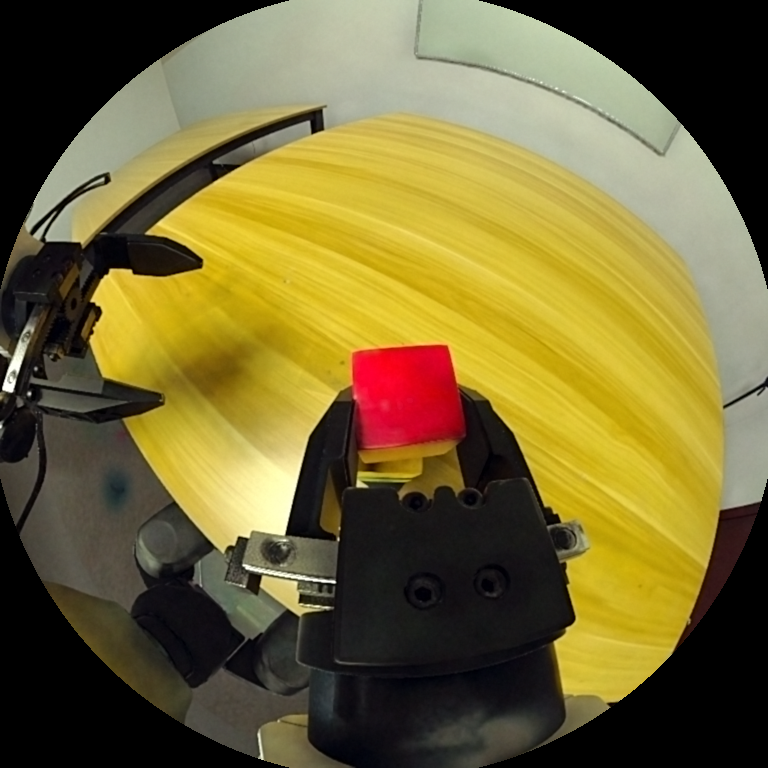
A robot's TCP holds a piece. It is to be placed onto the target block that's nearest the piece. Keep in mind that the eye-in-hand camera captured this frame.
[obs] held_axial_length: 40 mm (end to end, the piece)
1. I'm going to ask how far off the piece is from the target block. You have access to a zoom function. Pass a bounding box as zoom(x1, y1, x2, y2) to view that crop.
zoom(310, 340, 480, 510)
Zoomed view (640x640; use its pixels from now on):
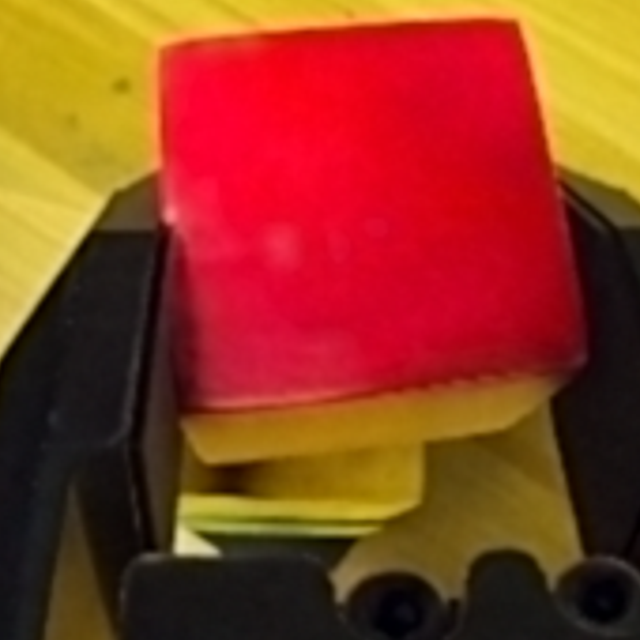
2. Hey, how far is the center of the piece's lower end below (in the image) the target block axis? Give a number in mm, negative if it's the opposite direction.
-7.1
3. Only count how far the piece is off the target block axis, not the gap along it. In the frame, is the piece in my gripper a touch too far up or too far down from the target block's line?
up
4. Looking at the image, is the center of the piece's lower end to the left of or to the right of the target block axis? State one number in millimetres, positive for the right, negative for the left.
7.7
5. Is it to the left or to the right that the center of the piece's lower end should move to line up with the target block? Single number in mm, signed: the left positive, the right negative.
7.7
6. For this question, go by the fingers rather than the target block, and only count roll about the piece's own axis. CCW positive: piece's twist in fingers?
+5°
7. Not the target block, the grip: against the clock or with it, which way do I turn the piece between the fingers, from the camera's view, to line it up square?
with
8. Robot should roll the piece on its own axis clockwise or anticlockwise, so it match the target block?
clockwise
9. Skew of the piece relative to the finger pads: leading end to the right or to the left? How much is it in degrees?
0 deg
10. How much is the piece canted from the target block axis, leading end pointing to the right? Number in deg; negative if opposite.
1
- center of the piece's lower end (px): (339, 303)
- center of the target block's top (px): (281, 358)
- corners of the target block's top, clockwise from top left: (143, 216), (423, 224), (429, 504), (127, 498)
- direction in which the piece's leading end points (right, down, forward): [-0.02, 0.38, 0.92]
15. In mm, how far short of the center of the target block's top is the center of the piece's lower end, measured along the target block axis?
Unclear from nearly end-on: roughly 0 to 6 mm. A side view would settle it.
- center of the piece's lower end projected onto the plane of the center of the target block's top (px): (338, 307)
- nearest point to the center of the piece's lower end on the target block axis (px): (282, 355)
